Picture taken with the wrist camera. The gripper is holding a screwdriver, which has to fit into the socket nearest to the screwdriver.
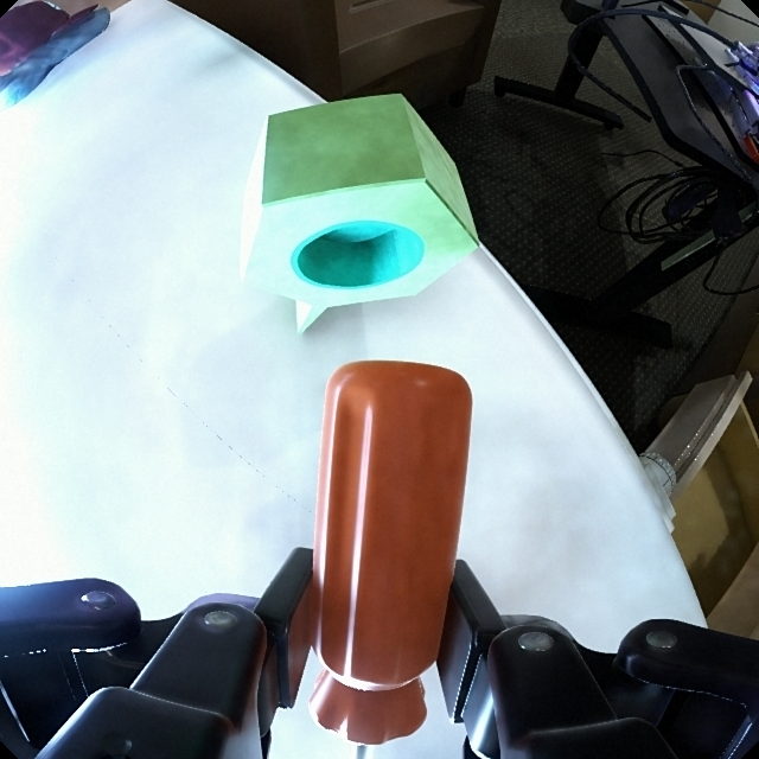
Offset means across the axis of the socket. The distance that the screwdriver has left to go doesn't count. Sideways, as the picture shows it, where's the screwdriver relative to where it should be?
Too far right

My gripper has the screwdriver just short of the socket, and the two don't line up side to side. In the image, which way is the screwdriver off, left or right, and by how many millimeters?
Right, 6.6 mm
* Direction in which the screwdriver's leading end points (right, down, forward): [0.09, -0.99, 0.12]

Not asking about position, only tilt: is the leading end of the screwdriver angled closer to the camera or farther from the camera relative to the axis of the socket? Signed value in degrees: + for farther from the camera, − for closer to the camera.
-4

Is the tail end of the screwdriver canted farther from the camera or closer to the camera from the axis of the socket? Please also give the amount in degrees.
Farther, 4 deg
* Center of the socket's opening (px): (358, 260)
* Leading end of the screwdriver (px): (401, 369)
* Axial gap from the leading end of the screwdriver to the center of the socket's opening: 32.2 mm
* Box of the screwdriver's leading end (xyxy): [337, 356, 466, 379]
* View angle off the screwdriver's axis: 81 deg

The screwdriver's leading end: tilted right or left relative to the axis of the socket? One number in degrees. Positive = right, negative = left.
12

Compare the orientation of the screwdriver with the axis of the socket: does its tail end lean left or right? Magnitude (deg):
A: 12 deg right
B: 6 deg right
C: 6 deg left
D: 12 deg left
D
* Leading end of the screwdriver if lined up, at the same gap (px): (372, 381)
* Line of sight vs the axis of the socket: 60 deg
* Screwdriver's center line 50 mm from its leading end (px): (380, 595)

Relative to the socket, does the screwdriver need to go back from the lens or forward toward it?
Back from the lens, 8.8 mm.

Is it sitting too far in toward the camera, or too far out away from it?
Too far in toward the camera
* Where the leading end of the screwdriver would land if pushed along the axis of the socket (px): (381, 238)
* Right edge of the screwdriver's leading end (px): (464, 375)
